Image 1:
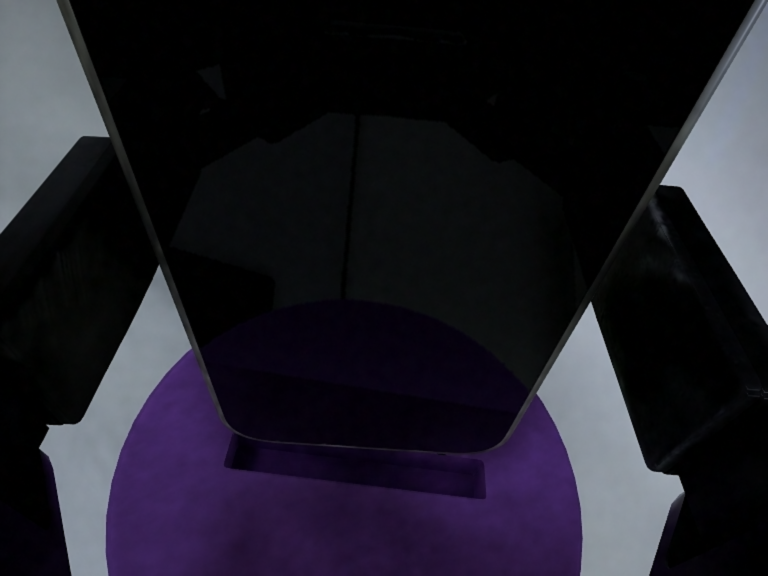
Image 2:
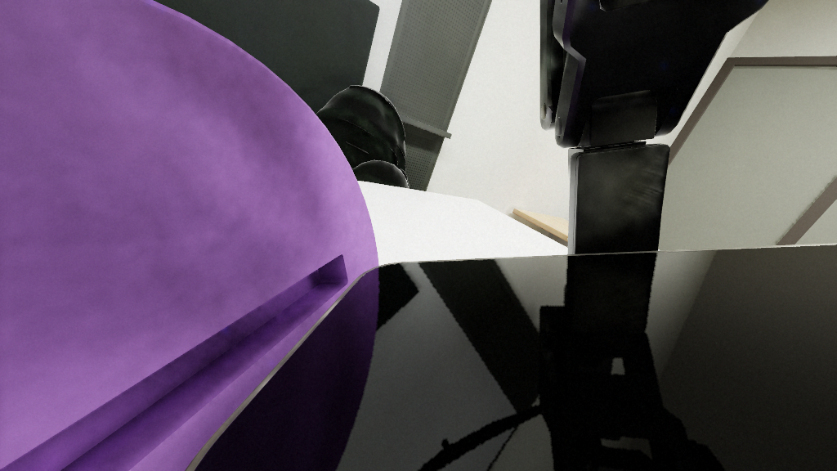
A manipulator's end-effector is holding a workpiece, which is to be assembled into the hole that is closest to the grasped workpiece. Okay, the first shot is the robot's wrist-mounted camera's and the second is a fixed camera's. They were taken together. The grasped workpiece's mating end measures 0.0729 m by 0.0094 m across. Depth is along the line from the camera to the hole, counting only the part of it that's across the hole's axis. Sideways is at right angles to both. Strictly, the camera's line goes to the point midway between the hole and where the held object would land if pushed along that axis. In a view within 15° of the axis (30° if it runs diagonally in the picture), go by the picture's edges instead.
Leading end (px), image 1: [364, 433]
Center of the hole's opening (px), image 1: [358, 463]
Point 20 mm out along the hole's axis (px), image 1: [366, 433]
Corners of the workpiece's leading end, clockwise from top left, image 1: [258, 410], [472, 425], [475, 457], [251, 442]
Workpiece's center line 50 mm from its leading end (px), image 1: [374, 321]
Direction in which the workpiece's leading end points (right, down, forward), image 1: [-0.07, 0.66, 0.75]
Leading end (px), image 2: [313, 344]
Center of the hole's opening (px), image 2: [263, 329]
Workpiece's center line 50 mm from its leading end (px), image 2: [553, 352]
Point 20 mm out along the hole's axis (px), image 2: [335, 334]
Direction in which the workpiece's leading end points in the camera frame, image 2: [-0.97, 0.06, 0.22]
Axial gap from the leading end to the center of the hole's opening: 13 mm
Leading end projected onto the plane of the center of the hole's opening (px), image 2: [266, 340]
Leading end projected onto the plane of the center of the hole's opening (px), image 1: [359, 453]
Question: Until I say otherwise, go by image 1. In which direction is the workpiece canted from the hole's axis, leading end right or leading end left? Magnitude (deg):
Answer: Right, 4 degrees
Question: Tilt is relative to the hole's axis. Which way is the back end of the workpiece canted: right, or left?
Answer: It's canted left.
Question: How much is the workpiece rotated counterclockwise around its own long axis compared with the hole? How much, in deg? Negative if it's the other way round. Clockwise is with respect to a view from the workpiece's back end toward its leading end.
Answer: 2
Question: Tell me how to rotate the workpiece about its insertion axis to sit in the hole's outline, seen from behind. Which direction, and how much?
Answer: Clockwise, 2 degrees
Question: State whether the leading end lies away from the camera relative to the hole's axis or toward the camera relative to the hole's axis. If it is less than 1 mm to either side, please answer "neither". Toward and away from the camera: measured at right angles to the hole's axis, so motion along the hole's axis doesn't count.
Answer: Away
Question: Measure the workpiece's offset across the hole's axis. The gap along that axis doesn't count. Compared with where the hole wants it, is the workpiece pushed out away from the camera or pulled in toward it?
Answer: Pushed out
